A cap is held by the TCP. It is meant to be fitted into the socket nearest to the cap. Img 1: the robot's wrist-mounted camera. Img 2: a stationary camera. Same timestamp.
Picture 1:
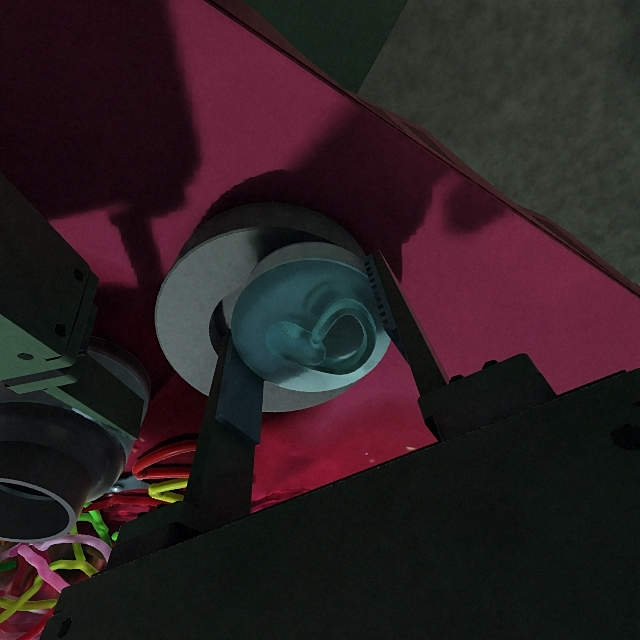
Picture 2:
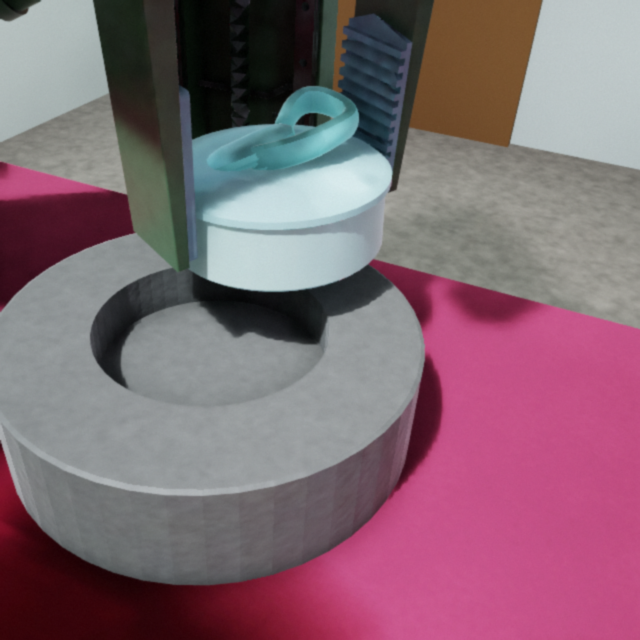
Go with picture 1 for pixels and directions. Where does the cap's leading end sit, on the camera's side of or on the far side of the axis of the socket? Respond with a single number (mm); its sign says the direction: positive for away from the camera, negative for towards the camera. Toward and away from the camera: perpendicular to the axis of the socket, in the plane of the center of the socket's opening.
-27.2
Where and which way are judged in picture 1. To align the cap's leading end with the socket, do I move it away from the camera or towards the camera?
Away
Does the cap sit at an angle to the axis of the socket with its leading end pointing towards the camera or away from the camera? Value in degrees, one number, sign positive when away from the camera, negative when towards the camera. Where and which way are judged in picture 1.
+1
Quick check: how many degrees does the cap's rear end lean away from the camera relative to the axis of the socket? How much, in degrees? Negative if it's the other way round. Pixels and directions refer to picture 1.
-1
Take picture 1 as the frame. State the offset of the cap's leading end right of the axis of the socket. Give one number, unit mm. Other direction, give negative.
+19.2
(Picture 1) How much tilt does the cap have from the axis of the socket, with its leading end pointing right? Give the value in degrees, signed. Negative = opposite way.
+3
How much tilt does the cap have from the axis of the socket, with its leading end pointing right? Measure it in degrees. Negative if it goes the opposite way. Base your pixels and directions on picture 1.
+3
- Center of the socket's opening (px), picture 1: (273,335)
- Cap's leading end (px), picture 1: (312,305)
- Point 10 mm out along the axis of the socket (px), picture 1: (272,347)
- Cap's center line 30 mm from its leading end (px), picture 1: (312,345)
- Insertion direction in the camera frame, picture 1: [-0.06, -0.57, 0.82]
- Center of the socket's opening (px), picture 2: (212,324)
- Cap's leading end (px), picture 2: (277,236)
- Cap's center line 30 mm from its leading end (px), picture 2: (274,141)
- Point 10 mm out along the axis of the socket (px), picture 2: (211,295)
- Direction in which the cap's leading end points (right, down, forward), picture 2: [-0.01, 0.82, 0.58]
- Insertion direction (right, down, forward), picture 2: [-0.06, 0.80, 0.59]
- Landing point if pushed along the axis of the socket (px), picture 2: (276,272)
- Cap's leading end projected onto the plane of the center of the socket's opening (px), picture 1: (310,291)
